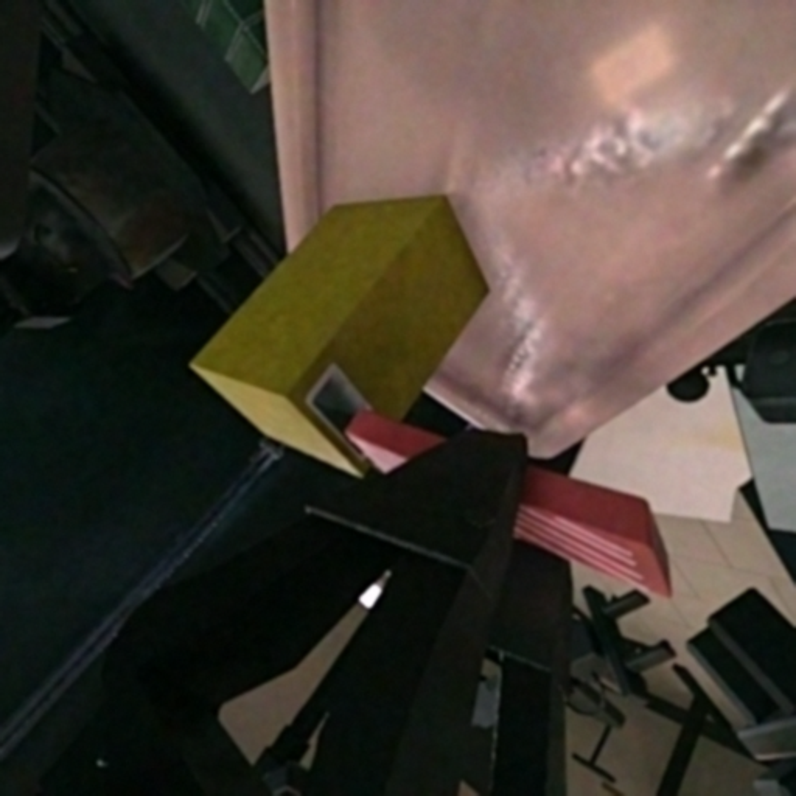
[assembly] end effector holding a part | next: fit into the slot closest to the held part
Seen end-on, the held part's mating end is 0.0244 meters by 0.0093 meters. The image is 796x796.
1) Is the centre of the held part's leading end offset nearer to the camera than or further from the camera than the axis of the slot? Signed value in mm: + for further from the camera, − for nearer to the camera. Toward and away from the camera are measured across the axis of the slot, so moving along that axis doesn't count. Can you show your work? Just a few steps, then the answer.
Leading end at x=374, y=443, slot at x=348, y=414
Gap along the axis ≈ 8.7 mm
Pushed straight in, it lands at x=354, y=435
Its miss has a component of 13.0 px further from the camera
Scale that way ≈ 2.53 px/mm
Offset = 13.0 / 2.53 = 5.1 mm
So: 5.1
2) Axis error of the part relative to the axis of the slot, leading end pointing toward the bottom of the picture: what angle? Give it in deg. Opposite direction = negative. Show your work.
Leading end at x=374, y=443
50 mm back along its center line: x=528, y=502
If it were straight, that would be at x=529, y=501
The difference has a component of 1.9 px toward the bottom of the picture
At about 4.64 px/mm, that's 1.9 / 4.64 = 0.4 mm
Its back end leans asin(0.4 / 50) = 0° that way
So: 0
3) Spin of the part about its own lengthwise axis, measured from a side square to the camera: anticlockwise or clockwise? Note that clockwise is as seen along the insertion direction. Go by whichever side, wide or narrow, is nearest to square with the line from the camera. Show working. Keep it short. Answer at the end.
Across its leading end, its midline runs from x=366, y=455 to x=383, y=430
Square to the camera, that would run from x=369, y=457 to x=380, y=428
So it's rolled about 18° clockwise
So: clockwise
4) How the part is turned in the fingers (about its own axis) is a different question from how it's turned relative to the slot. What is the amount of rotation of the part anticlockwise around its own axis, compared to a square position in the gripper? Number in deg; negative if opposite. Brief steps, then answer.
Across its leading end, its midline runs from x=366, y=455 to x=383, y=430
Square in the fingers, that would run from x=365, y=454 to x=384, y=432
So it's rolled about 7° anticlockwise
So: 7
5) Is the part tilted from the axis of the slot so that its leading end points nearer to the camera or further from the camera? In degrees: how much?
1° further
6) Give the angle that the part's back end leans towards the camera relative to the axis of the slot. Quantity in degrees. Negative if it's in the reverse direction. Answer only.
1
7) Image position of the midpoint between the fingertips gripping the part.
x=539, y=472
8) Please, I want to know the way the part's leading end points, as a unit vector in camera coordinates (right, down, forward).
[-0.69, -0.20, 0.69]
